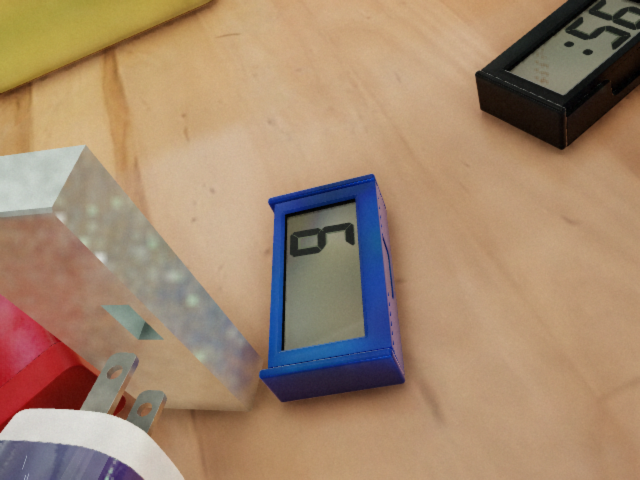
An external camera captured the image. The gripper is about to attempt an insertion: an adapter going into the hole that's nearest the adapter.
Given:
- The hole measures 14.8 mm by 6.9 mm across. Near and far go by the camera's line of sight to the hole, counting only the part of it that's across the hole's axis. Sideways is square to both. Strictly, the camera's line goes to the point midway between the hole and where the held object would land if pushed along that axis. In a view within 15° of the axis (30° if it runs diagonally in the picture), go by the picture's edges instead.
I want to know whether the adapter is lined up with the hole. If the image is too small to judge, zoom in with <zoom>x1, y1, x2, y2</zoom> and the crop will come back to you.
<zoom>0, 210, 270, 480</zoom>
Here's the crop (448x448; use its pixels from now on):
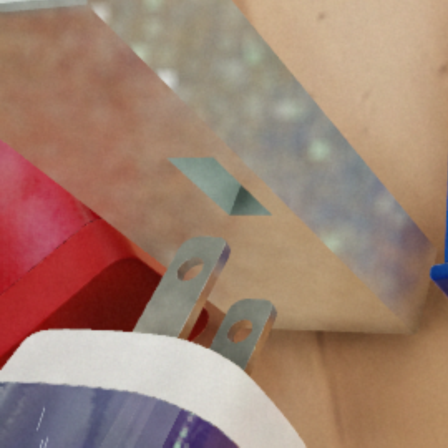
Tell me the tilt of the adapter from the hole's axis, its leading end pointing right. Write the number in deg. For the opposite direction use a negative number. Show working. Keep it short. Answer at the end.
Leading end at [235, 271]
20 mm back along its center line: [157, 426]
If it were straight, that would be at [175, 439]
The difference has a component of 21.3 px left
At about 9.44 px/mm, that's 21.3 / 9.44 = 2.3 mm
Its tail end leans asin(2.3 / 20) = 7° that way, so its leading end points right
Answer: 7
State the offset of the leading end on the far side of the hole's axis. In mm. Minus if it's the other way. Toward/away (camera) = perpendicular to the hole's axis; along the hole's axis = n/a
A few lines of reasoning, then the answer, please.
Leading end at [235, 271], hole at [221, 187]
Gap along the axis ≈ 10.9 mm
Pushed straight in, it lands at [263, 192]
Its miss has a component of 8.3 px toward the camera
Scale that way ≈ 3.26 px/mm
Offset = 8.3 / 3.26 = 2.5 mm
Answer: -2.5
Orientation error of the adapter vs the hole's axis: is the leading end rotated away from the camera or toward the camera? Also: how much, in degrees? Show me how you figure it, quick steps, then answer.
If it were straight, the adapter would be seen about 70° from end-on
It's seen about 63° from end-on
Its tail end leans 70 - 63 = 7° toward the camera, so its leading end points away from the camera
Answer: 7° away
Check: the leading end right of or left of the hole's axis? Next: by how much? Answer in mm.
5.1 mm right
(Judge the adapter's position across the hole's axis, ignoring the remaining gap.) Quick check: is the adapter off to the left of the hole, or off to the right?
It's off to the right.
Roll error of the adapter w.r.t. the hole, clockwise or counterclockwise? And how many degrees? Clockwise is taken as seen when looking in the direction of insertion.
1° clockwise
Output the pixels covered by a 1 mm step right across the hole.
8.0
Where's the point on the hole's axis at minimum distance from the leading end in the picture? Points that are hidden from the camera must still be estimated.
[191, 265]
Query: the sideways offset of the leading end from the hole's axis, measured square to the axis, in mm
5.7
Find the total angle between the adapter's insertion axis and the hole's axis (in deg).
10
